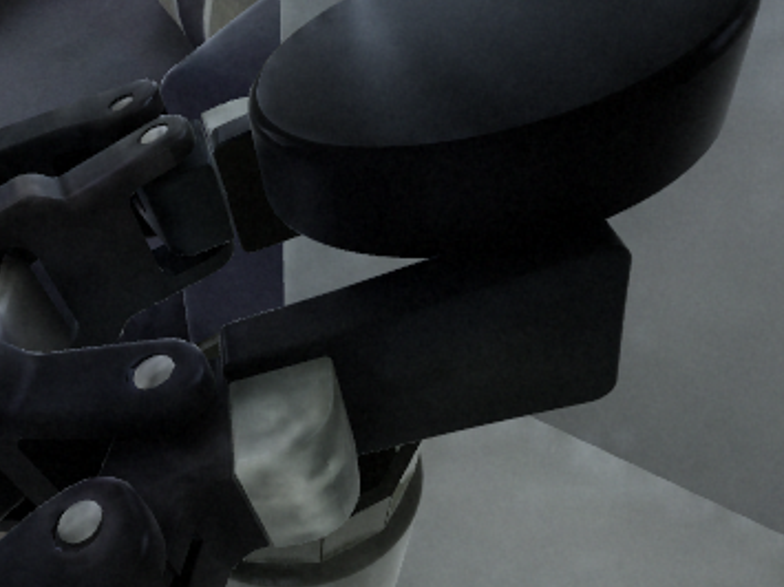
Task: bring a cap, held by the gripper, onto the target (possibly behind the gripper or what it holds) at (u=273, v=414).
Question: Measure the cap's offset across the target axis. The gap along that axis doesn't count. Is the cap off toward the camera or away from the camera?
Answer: away from the camera
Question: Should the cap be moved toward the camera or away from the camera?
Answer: toward the camera
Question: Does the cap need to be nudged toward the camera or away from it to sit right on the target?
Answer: Toward it
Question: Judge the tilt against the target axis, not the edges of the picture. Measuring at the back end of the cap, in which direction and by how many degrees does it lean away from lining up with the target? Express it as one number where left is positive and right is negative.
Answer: +9°
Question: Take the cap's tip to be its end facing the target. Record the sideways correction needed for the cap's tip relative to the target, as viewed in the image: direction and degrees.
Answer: Left, 9°
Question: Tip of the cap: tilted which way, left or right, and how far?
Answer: 9° to the right
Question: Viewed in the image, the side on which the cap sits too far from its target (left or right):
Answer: Right
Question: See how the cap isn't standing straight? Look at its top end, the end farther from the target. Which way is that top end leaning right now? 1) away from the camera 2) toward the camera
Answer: 1
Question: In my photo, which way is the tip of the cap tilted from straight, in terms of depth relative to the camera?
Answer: Toward the camera
